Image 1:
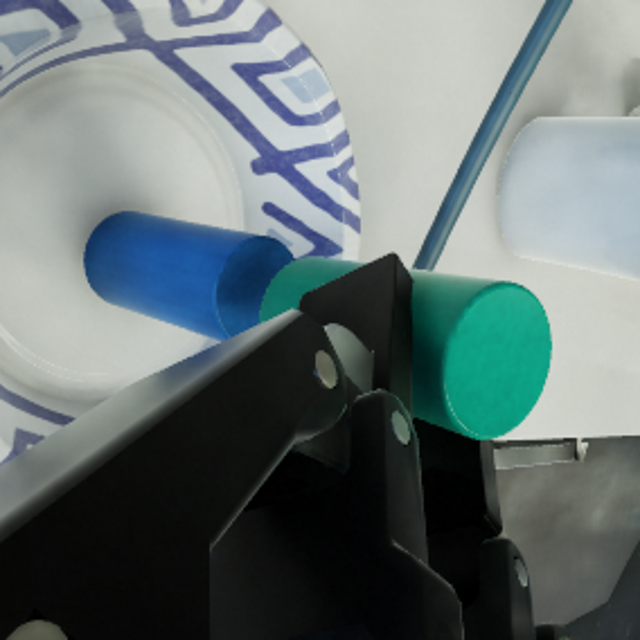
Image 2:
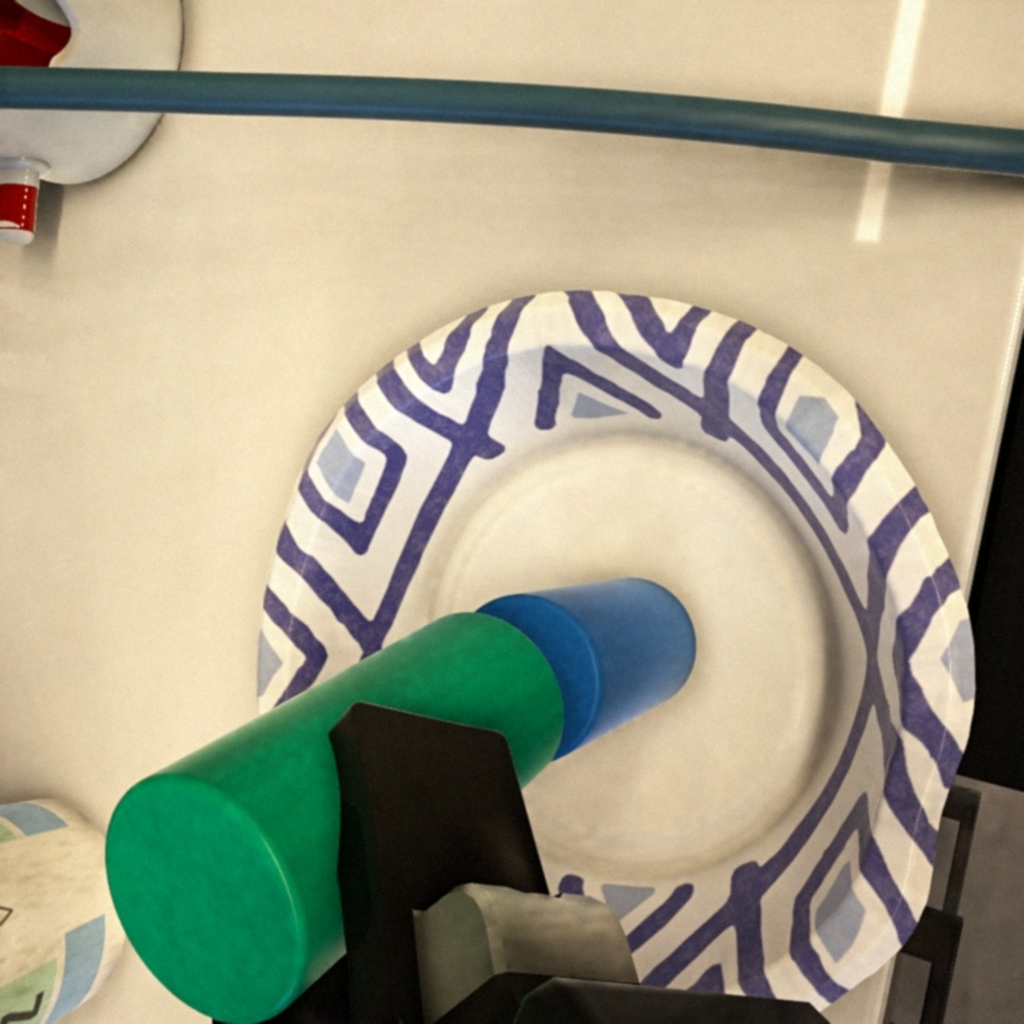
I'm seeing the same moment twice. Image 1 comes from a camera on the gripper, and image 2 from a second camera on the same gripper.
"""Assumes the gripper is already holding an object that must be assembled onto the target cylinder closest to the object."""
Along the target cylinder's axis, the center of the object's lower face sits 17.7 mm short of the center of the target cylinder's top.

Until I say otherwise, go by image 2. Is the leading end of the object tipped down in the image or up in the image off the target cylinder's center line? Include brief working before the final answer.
Leading end at [483, 698]
50 mm back along its center line: [264, 855]
If it were straight, that would be at [280, 764]
The difference has a component of 83.2 px down in the image
At about 9.08 px/mm, that's 83.2 / 9.08 = 9.2 mm
Its rear end leans asin(9.2 / 50) = 11° that way, so its leading end points up in the image
Answer: up

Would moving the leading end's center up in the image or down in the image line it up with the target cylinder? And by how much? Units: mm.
up, 1.0 mm

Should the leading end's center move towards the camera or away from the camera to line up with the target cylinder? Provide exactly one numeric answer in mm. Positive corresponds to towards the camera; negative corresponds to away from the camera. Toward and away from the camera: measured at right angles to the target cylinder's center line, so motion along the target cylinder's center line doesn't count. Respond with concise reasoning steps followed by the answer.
Image 2: leading end at [483, 698], target cylinder at [519, 680]
Image 1: leading end at [309, 315], target cylinder at [261, 294]
Let g be the gap along the axis, d the offset away from image 2's camera, and s the offset downward in image 2
s ≈ 1.0 mm
In image 2 it looks 6.2 mm out along the axis: 0.44 g + 0.9 d - 0.01 s = 6.2
In image 1 it looks 12.3 mm out along the axis: 0.69 g - 0.39 d - 0.61 s = 12.3
Solving: g = 17.7 mm, d = -1.8 mm
Answer: -1.8

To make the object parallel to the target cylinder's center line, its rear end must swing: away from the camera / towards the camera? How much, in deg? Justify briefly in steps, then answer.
Leading end at [483, 698]
50 mm back along its center line: [264, 855]
If it were straight, that would be at [280, 764]
The difference has a component of 46.9 px away from the camera
At about 7.07 px/mm, that's 46.9 / 7.07 = 6.6 mm
Its rear end leans asin(6.6 / 50) = 8° that way, so its leading end points towards the camera
Answer: towards, 8 deg
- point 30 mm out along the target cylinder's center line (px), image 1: [350, 316]
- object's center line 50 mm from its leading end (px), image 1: [458, 352]
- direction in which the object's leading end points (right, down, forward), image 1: [-0.61, -0.17, 0.78]
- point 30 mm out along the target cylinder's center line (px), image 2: [432, 707]
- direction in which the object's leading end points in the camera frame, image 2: [0.47, -0.20, 0.86]
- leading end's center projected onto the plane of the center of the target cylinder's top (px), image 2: [530, 682]
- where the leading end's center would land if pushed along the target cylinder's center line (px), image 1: [259, 302]
